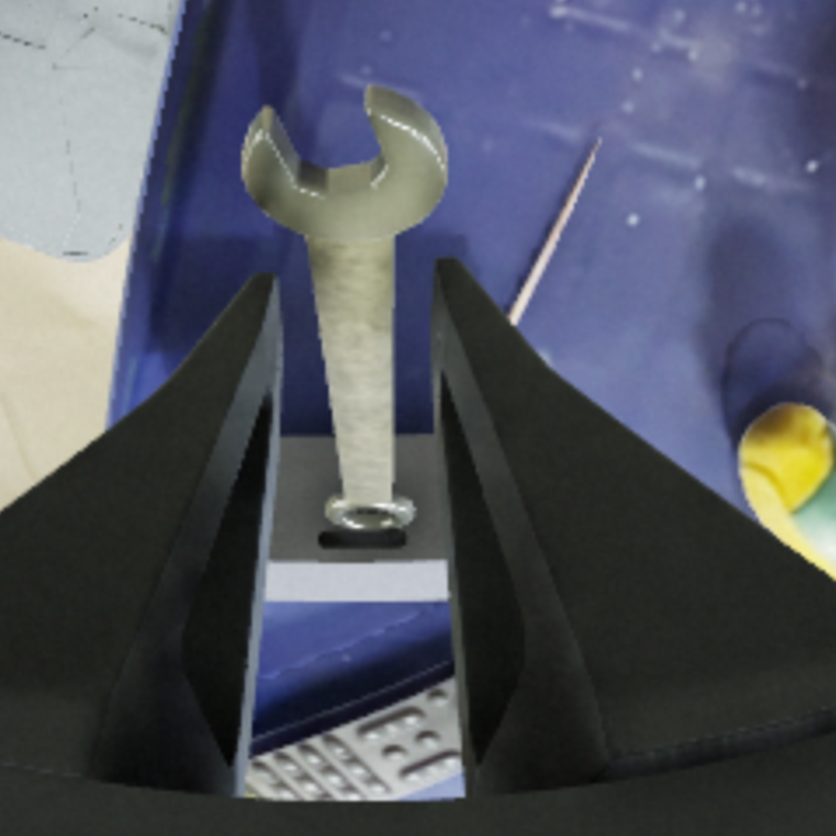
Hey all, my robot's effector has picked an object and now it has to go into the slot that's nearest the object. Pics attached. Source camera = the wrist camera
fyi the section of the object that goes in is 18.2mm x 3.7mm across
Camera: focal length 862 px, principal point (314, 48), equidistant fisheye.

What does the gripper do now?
Swing the object's tail end 9.5° away from the camera, pivoting on its leading end. Roll it 2.4° counterclockwise, as seen from its tail end. Move the object 1.8 mm left and 2.2 mm towards the camera. Then guide it straight in.

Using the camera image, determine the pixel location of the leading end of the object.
(370, 525)

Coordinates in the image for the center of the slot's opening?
(362, 539)

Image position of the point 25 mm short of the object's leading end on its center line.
(367, 482)

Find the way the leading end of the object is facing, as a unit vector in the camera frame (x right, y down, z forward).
[0.08, 0.78, 0.62]

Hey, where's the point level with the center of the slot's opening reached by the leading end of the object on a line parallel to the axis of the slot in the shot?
(370, 530)

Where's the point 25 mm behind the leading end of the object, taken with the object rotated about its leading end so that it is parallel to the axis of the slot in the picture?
(368, 464)
